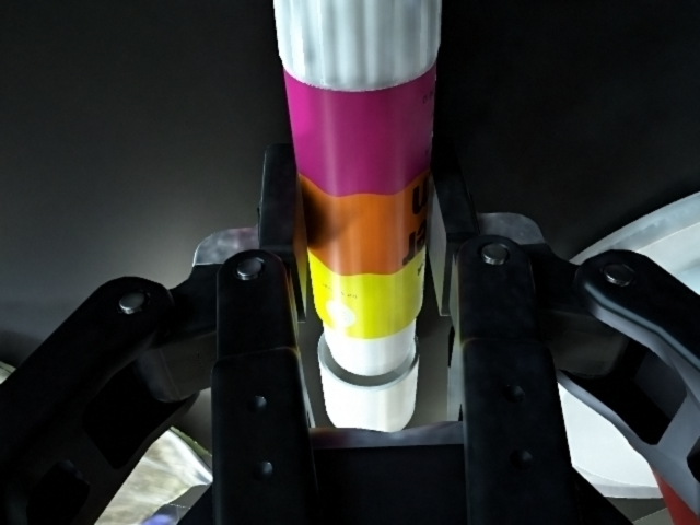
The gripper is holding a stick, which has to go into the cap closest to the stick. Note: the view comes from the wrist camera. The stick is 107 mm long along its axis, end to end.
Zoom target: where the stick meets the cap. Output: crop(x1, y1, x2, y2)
crop(150, 30, 580, 460)
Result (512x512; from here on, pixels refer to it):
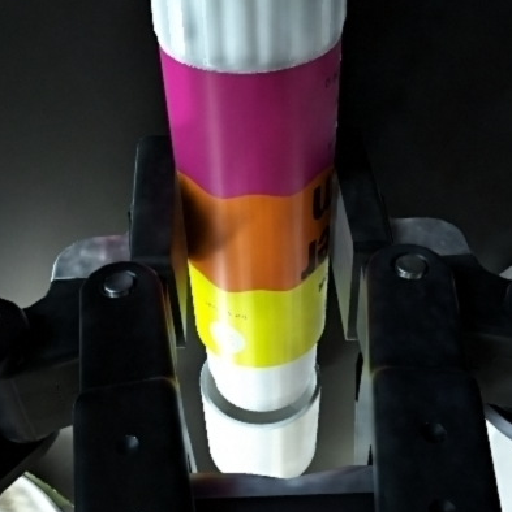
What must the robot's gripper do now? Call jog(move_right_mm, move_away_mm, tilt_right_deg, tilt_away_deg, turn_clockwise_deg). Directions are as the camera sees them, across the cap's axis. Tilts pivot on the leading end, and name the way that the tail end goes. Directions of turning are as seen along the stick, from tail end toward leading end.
jog(-0.5, 0.2, 0, 0, 0)
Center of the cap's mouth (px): (260, 377)
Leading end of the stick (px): (262, 372)
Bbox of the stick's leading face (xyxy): [214, 336, 310, 412]
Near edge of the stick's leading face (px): (263, 412)
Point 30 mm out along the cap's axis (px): (257, 294)
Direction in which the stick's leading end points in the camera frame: [0.05, 0.72, 0.70]
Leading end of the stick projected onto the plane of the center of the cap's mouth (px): (262, 377)
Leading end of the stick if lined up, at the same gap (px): (260, 372)
